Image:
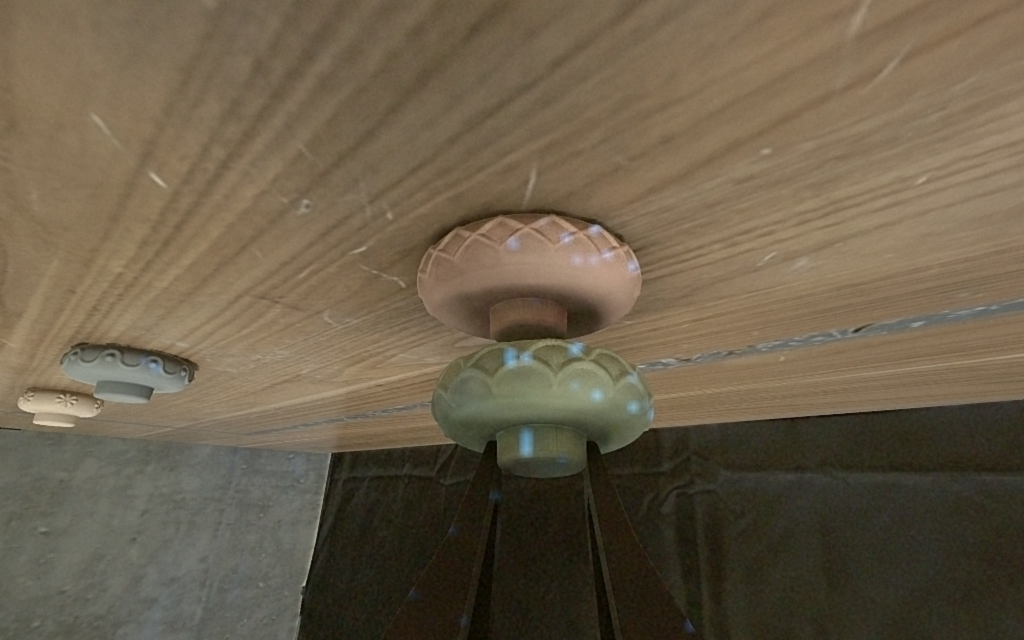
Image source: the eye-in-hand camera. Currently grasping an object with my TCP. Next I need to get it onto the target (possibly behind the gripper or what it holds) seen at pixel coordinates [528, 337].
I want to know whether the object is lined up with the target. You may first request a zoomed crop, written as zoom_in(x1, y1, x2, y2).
zoom_in(380, 240, 700, 560)
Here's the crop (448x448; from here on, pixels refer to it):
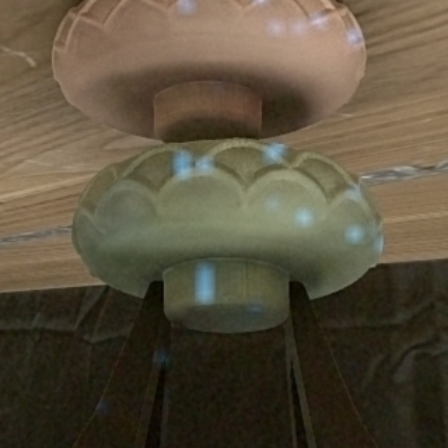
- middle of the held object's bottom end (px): [224, 201]
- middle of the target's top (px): [207, 136]
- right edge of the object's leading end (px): [363, 202]
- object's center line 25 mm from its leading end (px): [226, 313]
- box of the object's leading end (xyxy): [87, 133, 364, 249]
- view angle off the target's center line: 70°
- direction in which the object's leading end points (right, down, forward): [0.03, -0.84, 0.55]
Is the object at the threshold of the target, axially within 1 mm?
no
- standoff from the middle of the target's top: 16 mm
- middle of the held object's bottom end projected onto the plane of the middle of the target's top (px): [223, 135]
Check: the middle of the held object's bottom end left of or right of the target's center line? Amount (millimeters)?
right, 4 mm
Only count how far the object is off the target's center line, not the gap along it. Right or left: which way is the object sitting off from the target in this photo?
right
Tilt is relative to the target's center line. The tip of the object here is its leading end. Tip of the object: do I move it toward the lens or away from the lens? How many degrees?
Toward the lens, 11°
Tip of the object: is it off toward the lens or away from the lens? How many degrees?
Away from the lens, 11°
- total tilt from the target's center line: 11°
